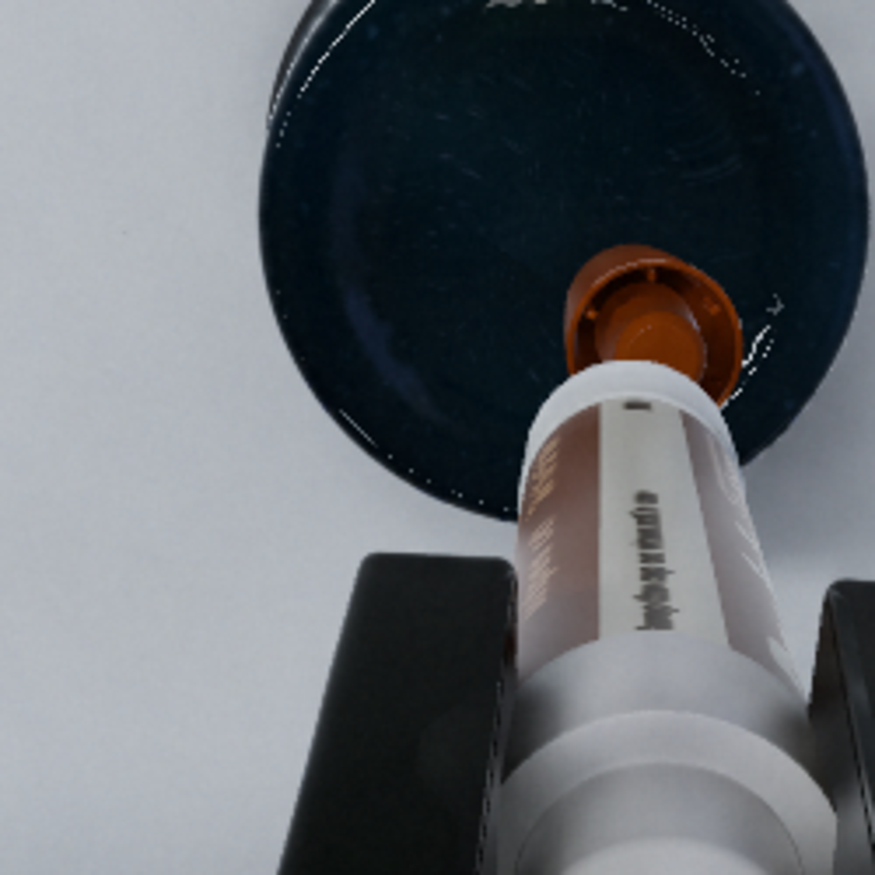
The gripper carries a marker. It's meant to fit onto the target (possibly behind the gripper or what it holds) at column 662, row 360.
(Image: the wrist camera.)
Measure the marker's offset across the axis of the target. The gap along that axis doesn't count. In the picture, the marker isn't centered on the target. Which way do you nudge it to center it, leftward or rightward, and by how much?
Rightward, 6.2 mm

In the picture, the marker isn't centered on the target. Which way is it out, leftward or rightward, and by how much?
Leftward, 6.2 mm

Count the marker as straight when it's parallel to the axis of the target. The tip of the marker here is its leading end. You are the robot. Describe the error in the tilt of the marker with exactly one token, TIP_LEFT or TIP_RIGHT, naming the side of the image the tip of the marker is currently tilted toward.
TIP_RIGHT

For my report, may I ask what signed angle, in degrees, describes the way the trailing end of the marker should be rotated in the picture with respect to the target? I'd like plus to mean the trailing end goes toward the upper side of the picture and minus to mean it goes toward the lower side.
-2.0°

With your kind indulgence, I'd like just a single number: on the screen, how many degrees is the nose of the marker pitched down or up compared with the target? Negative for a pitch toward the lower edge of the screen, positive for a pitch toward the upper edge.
-2.0°

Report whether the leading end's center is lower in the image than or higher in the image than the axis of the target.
Lower

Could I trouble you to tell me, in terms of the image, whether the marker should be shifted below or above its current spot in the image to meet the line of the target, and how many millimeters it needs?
Above, 3.7 mm
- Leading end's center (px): (629, 464)
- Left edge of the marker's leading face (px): (525, 465)
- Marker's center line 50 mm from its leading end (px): (640, 624)
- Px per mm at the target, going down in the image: 10.2
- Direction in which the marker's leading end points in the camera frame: [-0.05, -0.36, 0.93]

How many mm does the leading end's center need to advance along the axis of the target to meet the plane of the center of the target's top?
Can't tell exactly when looking along the axis: probably 12 to 33 mm. A side view would settle it.
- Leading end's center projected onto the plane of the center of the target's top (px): (600, 400)
